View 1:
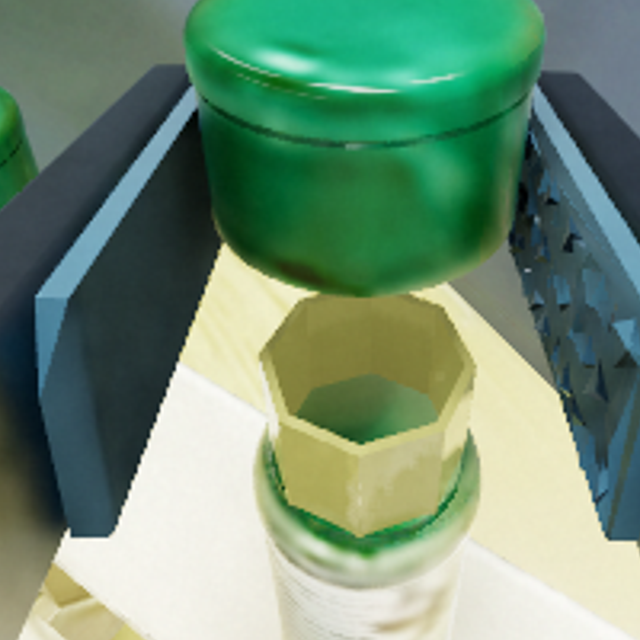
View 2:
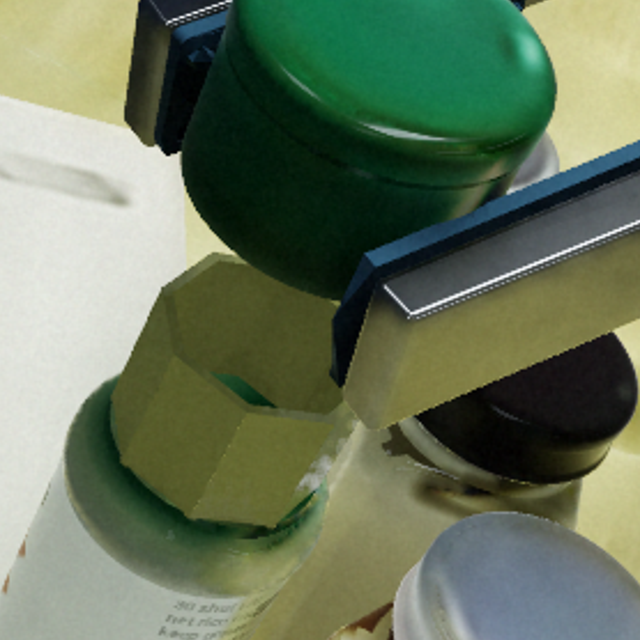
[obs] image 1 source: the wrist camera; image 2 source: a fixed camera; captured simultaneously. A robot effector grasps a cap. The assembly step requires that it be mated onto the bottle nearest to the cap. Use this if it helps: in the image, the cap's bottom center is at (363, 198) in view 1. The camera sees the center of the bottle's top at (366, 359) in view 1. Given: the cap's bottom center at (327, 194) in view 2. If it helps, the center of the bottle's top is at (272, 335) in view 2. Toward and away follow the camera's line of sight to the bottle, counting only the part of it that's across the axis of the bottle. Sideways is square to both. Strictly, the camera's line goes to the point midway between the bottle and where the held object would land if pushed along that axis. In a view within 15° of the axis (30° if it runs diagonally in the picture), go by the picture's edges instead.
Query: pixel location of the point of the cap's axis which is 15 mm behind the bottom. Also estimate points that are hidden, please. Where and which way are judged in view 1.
(363, 80)

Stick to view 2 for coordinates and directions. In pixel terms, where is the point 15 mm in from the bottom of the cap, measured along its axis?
(375, 92)

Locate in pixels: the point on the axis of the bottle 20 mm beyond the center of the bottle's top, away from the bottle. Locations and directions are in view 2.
(336, 216)

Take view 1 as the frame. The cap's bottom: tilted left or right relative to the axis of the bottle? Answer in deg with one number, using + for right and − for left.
0

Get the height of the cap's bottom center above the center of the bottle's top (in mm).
24.4

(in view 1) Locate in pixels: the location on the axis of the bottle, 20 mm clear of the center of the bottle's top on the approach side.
(365, 249)

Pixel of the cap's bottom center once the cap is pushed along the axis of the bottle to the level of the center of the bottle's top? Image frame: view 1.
(364, 337)

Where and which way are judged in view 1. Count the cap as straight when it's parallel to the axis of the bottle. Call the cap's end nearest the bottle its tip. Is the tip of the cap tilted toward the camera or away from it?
toward

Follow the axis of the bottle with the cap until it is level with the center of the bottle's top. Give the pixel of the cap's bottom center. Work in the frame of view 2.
(249, 342)

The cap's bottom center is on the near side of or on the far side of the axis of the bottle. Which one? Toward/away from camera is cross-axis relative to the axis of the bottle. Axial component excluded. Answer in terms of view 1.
far side

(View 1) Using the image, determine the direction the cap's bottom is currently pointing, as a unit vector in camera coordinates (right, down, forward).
[0.01, 0.79, 0.61]
